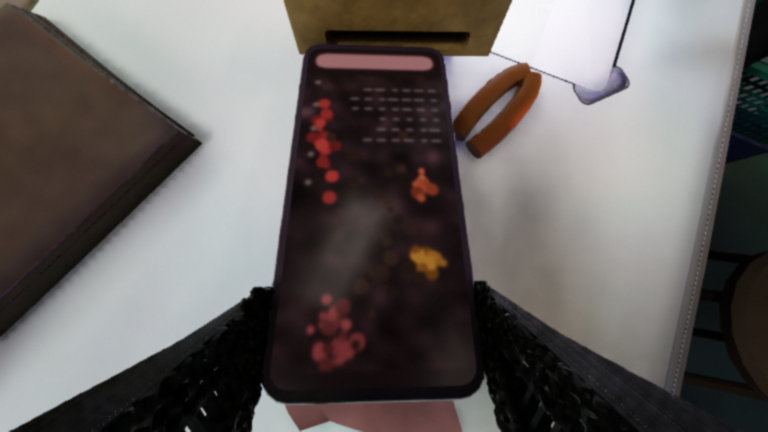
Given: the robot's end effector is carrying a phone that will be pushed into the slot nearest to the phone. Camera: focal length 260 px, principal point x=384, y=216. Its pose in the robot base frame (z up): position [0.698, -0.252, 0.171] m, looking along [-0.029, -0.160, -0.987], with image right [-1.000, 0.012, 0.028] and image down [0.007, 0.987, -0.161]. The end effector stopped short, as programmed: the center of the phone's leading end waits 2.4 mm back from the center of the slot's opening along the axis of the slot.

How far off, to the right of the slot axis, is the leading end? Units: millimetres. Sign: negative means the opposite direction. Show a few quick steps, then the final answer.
Leading end at x=374, y=50, slot at x=397, y=40
Gap along the axis ≈ 2.4 mm
Pushed straight in, it lands at x=374, y=47
Its miss has a component of 23.0 px to the left
Scale that way ≈ 1.81 px/mm
Offset = 23.0 / 1.81 = 12.7 mm
Answer: -12.7
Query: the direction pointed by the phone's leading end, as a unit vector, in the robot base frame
[0.00, -0.98, -0.20]
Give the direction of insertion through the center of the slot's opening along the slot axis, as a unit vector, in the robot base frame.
[0.00, -0.98, -0.20]
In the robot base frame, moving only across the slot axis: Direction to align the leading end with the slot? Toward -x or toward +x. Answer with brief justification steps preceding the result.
Move to the right ≈ 12.7 mm, along [-1.00, -0.01, 0.06]
Move away from the viewer ≈ -3.6 mm, along [-0.06, 0.20, -0.98]
x: 12.7 × -1.0 + -3.6 × -0.06 = -12.5 mm
Answer: -x
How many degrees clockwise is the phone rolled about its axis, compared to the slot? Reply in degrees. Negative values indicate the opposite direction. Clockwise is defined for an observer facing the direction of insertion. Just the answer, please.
1
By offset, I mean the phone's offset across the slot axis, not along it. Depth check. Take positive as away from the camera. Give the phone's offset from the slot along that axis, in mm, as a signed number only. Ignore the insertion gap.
+3.6
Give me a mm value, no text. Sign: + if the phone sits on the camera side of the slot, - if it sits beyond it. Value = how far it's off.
-3.6
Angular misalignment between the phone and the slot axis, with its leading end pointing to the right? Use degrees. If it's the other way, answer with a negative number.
0
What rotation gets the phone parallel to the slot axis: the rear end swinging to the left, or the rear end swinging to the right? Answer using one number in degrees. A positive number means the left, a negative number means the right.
0
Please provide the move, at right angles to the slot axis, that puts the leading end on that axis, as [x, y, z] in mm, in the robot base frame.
[-12.5, -0.9, 4.3]
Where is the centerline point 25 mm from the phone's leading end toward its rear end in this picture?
x=374, y=85
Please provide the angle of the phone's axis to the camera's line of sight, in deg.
37
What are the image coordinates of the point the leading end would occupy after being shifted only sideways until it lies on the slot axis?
x=397, y=43
